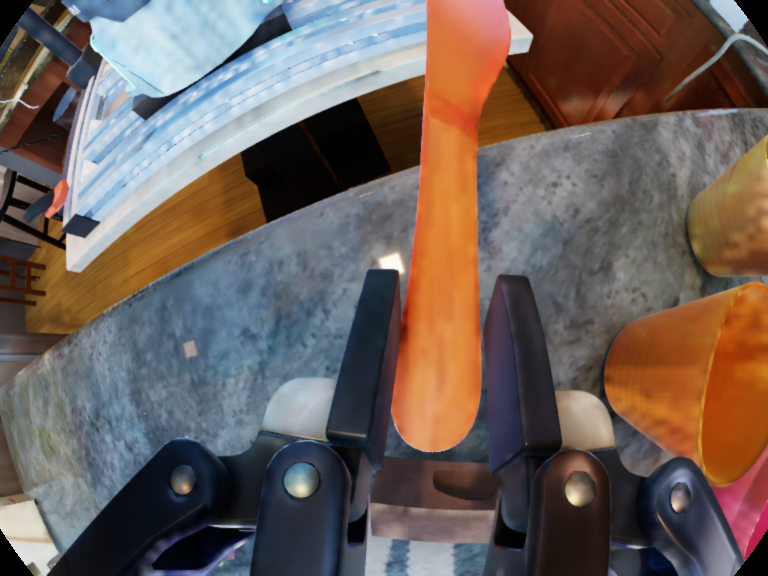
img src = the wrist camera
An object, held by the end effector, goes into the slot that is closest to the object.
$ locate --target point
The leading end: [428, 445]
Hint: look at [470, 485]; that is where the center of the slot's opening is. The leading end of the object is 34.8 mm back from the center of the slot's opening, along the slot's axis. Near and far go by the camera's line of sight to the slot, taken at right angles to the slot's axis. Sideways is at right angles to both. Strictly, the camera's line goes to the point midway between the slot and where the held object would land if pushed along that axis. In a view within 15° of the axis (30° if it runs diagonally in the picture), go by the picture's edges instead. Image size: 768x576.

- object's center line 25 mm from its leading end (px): [438, 372]
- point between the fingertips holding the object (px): [445, 300]
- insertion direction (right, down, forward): [-0.01, 0.90, 0.43]
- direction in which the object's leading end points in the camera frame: [-0.04, 0.98, 0.21]
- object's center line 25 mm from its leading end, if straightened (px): [438, 385]
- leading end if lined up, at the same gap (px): [492, 432]
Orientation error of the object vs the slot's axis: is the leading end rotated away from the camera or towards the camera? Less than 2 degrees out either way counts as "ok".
towards
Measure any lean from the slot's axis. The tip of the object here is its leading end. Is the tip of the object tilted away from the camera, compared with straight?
No
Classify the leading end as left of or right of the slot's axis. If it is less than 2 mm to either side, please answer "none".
left
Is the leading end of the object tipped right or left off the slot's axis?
right
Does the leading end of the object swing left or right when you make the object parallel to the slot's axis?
left
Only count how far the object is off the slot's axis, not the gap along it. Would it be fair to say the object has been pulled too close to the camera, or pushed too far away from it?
pulled
